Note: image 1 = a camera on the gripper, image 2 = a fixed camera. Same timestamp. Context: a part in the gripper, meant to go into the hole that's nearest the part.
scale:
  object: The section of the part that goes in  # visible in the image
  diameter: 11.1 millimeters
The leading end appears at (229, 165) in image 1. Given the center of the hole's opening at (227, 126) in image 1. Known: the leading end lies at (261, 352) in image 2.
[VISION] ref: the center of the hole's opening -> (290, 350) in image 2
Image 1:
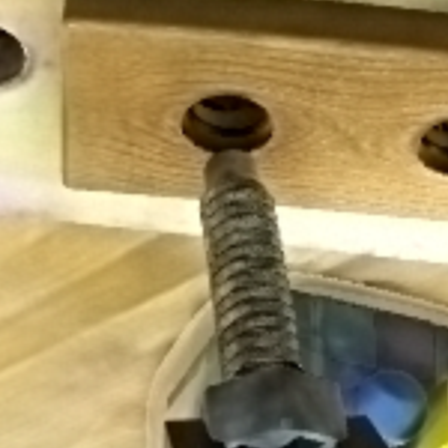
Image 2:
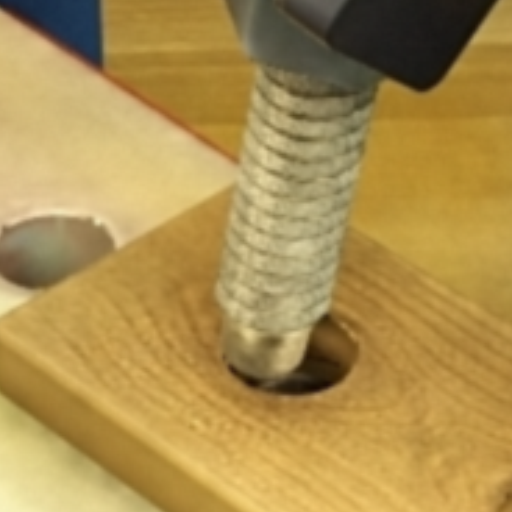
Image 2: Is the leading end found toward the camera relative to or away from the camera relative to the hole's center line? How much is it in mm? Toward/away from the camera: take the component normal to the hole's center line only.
4.4 mm toward
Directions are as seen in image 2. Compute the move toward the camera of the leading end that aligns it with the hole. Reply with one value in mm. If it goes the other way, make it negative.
-4.4
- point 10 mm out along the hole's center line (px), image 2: (292, 273)
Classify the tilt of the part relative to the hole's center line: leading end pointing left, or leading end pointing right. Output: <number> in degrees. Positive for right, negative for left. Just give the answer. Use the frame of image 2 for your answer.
-8
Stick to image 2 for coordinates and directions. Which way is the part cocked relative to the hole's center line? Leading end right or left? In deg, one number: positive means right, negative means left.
-8
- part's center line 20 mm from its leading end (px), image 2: (291, 202)
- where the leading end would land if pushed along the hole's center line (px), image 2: (260, 377)
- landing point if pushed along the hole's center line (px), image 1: (230, 148)
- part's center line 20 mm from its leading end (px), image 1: (246, 271)
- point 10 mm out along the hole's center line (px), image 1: (226, 178)
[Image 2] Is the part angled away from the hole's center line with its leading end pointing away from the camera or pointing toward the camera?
away
